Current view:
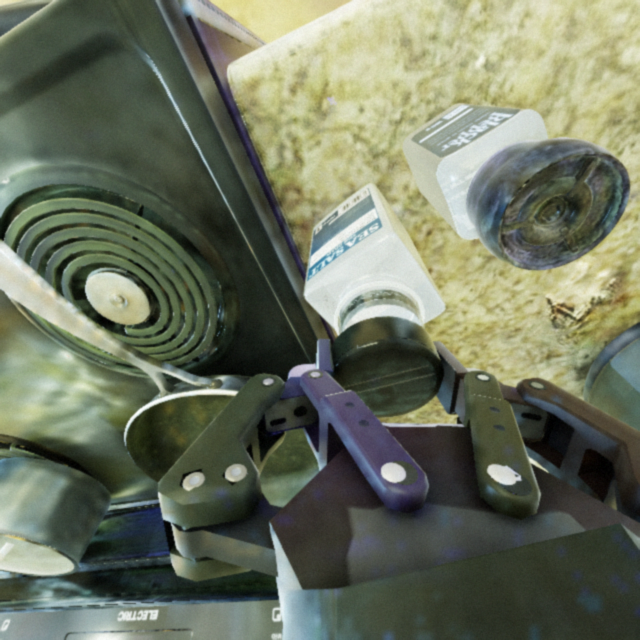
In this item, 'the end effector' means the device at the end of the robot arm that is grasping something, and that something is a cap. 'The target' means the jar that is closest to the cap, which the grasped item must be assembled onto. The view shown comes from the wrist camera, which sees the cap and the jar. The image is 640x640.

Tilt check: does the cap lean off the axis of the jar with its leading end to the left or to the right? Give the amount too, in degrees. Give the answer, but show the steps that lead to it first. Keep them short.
Leading end at [380, 356]
10 mm back along its center line: [383, 370]
If it were straight, that would be at [383, 370]
The difference has a component of 0.3 px to the right
At about 2.01 px/mm, that's 0.3 / 2.01 = 0.1 mm
Its back end leans asin(0.1 / 10) = 1° that way, so its leading end points to the left
=> left, 1°

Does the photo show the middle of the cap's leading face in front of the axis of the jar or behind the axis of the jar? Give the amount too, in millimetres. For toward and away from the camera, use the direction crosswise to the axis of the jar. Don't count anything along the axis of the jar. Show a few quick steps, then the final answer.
Leading end at [380, 356], jar at [382, 337]
Gap along the axis ≈ 17.8 mm
Pushed straight on, it lands at [376, 335]
Its miss has a component of 3.0 px toward the viewer
Scale that way ≈ 1.31 px/mm
Offset = 3.0 / 1.31 = 2.3 mm
=> in front, 2.3 mm
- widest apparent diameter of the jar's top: 86 px
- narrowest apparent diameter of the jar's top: 64 px
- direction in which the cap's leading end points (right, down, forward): [0.02, -0.61, 0.80]
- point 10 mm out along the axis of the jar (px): [384, 349]
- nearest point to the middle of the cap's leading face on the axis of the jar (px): [386, 358]
